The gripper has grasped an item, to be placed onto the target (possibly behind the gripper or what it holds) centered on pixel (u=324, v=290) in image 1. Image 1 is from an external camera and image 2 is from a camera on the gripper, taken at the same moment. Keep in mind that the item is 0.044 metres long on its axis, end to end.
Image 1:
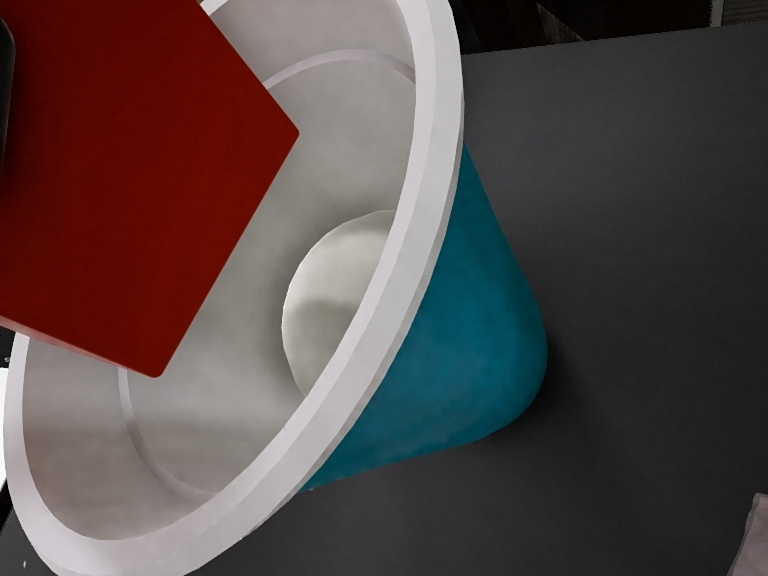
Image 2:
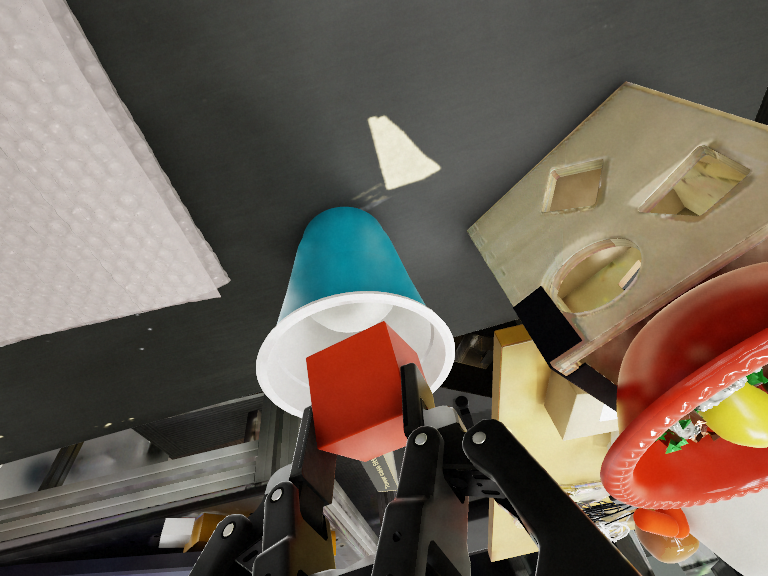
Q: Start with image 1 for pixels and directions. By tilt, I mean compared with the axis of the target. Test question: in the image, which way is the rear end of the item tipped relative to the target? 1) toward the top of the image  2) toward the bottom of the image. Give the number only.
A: 1
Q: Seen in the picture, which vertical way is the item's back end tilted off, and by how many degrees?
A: Up, 13°
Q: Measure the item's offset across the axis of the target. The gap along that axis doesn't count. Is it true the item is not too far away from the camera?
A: No
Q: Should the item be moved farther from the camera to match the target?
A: No
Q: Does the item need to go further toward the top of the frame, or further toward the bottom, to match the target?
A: Further toward the top
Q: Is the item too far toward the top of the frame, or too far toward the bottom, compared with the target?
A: Too far toward the bottom
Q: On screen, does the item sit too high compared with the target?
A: No
